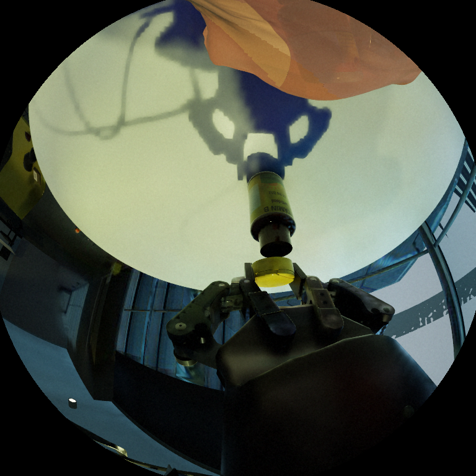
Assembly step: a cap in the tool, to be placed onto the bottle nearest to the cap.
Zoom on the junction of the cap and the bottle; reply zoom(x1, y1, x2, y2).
zoom(210, 220, 310, 320)
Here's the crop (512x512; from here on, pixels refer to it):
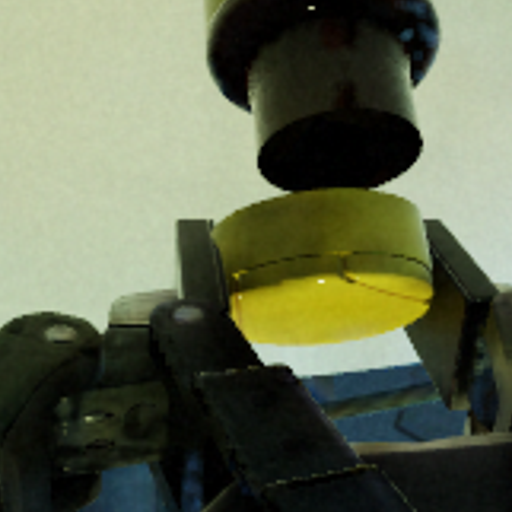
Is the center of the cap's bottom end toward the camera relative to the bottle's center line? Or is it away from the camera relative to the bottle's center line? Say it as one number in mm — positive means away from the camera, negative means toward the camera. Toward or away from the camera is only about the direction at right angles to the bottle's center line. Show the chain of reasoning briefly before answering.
Leading end at [316, 232], bottle at [340, 156]
Gap along the axis ≈ 14.7 mm
Pushed straight on, it lands at [309, 164]
Its miss has a component of 4.1 px away from the camera
Scale that way ≈ 2.65 px/mm
Offset = 4.1 / 2.65 = 1.5 mm
Final answer: 1.5
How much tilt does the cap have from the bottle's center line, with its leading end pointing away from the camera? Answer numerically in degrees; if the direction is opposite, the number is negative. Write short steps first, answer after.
If it were straight, the cap would be seen about 64° from end-on
It's seen about 69° from end-on
Its rear end leans 69 - 64 = 5° away from the camera, so its leading end points toward the camera
Final answer: -5
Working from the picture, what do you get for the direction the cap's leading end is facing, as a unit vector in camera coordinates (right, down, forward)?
[-0.01, -0.86, 0.51]
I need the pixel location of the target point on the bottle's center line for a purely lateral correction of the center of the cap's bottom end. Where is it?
[349, 224]
